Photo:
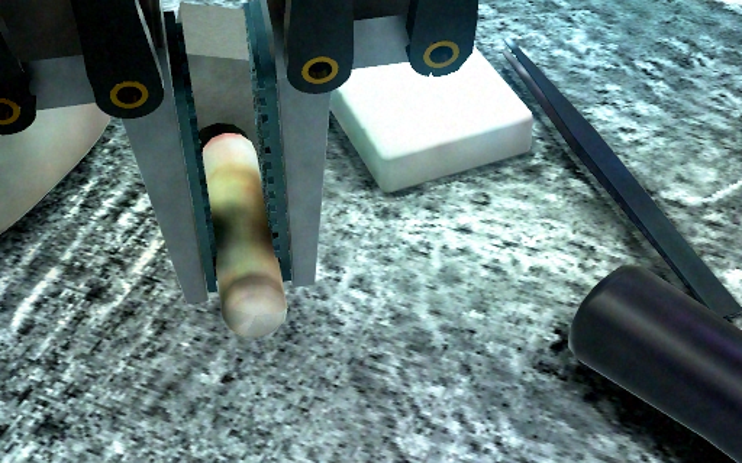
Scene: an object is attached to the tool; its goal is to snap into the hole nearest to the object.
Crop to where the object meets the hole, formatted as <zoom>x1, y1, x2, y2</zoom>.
<zoom>90, 70, 370, 350</zoom>
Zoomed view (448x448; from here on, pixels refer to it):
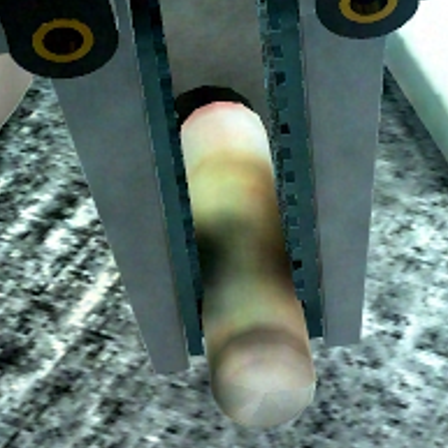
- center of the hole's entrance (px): (209, 124)
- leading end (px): (222, 134)
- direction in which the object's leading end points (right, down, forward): [-0.18, -0.56, 0.81]
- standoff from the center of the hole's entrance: 4.0 mm
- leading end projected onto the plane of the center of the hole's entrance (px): (219, 118)
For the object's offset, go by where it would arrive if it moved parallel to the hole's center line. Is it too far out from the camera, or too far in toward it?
Too far in toward the camera, 0.8 mm.
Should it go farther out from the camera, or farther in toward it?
Farther out from the camera, 0.8 mm.
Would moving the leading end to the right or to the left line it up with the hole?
left
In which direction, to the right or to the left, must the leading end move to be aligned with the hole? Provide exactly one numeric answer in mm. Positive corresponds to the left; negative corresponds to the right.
1.6
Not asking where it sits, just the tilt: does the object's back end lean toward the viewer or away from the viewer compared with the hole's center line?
toward
